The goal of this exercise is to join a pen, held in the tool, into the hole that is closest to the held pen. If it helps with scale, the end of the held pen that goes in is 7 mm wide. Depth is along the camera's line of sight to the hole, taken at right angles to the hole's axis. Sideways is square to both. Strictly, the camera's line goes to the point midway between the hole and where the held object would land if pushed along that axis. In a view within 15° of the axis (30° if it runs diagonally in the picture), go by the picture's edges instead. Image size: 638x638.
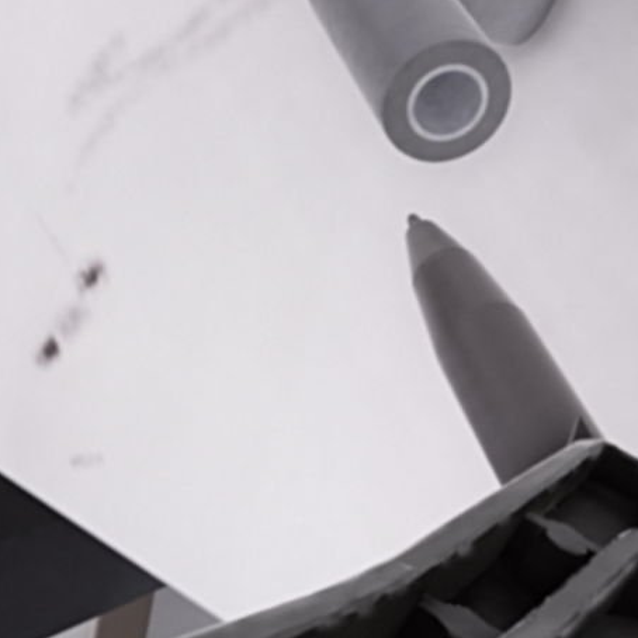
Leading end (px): [411, 216]
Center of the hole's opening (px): [448, 103]
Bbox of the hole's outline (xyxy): [413, 70, 481, 135]
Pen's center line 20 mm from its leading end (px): [477, 330]
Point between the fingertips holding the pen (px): [603, 580]
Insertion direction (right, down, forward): [-0.36, -0.65, 0.67]
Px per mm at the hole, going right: 9.0
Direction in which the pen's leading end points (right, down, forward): [-0.34, -0.61, 0.71]
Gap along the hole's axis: 15.7 mm
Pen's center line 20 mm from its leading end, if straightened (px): [480, 339]
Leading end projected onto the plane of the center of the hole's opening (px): [365, 136]
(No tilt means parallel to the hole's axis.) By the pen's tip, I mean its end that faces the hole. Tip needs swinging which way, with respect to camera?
Toward the camera.
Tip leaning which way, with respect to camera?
Away from the camera.
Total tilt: 4 deg
